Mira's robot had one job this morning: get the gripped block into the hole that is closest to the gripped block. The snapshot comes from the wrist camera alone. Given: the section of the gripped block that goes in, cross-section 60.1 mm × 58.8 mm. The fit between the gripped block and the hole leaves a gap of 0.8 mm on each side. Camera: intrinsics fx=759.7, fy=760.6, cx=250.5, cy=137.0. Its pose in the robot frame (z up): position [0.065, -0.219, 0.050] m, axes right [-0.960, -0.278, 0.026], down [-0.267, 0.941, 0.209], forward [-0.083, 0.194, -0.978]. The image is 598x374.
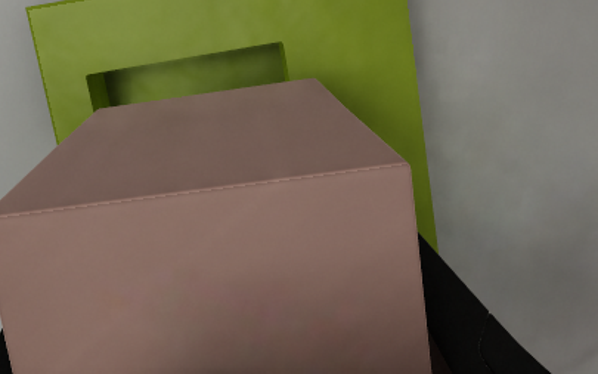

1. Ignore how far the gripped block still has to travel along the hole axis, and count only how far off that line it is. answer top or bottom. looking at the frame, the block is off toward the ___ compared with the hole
bottom
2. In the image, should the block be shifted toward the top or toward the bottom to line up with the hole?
Toward the top
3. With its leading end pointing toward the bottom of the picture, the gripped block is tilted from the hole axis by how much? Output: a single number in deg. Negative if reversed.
1
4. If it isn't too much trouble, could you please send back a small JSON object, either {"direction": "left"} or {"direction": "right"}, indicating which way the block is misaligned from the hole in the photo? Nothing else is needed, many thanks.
{"direction": "right"}
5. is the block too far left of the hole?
no
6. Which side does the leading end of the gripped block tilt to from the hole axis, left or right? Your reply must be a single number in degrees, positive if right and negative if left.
-1
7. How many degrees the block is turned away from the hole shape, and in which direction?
2° clockwise
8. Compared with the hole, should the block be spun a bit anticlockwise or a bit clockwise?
anticlockwise
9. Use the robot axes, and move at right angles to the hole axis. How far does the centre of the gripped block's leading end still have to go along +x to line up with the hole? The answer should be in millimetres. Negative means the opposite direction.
7.9
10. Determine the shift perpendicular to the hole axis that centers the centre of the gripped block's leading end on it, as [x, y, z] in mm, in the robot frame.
[7.9, -3.3, 0.0]
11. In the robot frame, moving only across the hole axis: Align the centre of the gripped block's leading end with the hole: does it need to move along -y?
yes
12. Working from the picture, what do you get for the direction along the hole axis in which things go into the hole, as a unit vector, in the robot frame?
[0.00, 0.00, -1.00]
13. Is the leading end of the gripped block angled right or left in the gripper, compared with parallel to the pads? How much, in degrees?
right, 1°
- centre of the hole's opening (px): (202, 152)
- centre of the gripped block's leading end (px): (222, 196)
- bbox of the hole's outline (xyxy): [85, 40, 313, 258]
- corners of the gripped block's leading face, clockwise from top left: (96, 108), (317, 76), (342, 279), (132, 310)
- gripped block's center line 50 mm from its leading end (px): (224, 258)
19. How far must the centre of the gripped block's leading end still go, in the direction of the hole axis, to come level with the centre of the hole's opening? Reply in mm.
Hard to tell from nearly end-on: about 22 to 47 mm. A look from the side would settle it.
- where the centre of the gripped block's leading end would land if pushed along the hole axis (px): (223, 168)
